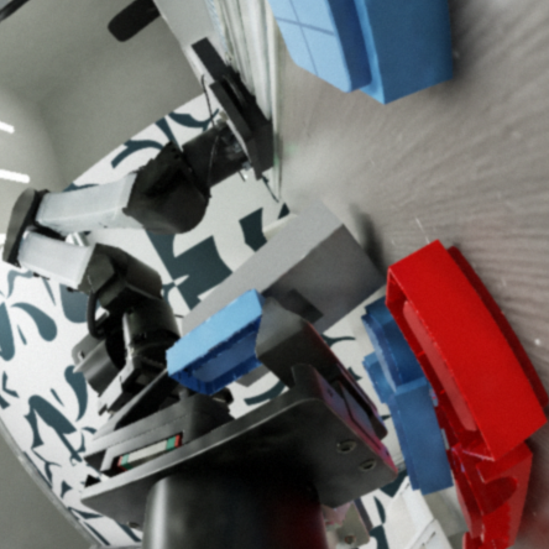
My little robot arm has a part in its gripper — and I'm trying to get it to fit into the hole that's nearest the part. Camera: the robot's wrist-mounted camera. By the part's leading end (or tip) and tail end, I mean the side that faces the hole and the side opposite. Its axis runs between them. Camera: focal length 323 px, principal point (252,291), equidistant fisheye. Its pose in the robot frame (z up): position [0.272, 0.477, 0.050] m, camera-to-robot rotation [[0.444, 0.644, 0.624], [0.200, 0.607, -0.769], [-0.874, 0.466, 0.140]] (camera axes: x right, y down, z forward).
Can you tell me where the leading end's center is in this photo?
(224,328)

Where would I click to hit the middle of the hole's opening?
(268,334)

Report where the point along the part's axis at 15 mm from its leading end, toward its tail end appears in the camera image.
(228,348)

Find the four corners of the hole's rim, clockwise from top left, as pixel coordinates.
(211,353), (293,287), (324,315), (247,372)

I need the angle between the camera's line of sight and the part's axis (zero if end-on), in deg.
45 degrees

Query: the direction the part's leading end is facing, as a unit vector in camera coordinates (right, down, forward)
[-0.21, -0.61, 0.76]

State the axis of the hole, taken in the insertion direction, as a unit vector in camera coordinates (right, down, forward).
[-0.20, -0.61, 0.77]

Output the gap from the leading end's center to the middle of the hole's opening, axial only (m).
0.0007 m

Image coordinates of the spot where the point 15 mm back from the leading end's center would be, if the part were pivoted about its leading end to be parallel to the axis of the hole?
(227,348)

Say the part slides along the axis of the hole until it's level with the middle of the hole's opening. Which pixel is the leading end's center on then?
(223,328)

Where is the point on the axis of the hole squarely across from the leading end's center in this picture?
(268,335)

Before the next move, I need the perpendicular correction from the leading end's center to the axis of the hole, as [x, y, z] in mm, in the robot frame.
[21.9, 0.0, -18.7]

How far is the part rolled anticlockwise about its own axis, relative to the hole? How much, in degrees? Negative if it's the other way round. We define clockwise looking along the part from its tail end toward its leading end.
-6

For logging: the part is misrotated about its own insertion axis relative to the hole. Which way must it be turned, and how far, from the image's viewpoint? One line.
counterclockwise 6 degrees

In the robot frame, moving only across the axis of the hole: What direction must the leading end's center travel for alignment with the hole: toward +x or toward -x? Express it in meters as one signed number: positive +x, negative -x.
+0.0219

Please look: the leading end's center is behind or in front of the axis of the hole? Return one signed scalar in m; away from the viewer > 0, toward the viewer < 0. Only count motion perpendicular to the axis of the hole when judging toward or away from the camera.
-0.0154

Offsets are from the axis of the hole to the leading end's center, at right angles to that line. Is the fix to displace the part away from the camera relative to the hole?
Yes

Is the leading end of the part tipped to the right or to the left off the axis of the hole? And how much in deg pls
left, 1 degree

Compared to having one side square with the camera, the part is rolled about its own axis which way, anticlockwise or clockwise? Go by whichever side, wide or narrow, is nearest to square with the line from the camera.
anticlockwise

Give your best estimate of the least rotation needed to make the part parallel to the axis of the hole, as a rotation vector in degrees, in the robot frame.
[0, 0, 1]

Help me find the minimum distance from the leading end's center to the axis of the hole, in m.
0.0288 m

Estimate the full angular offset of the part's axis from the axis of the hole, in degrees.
1 degree
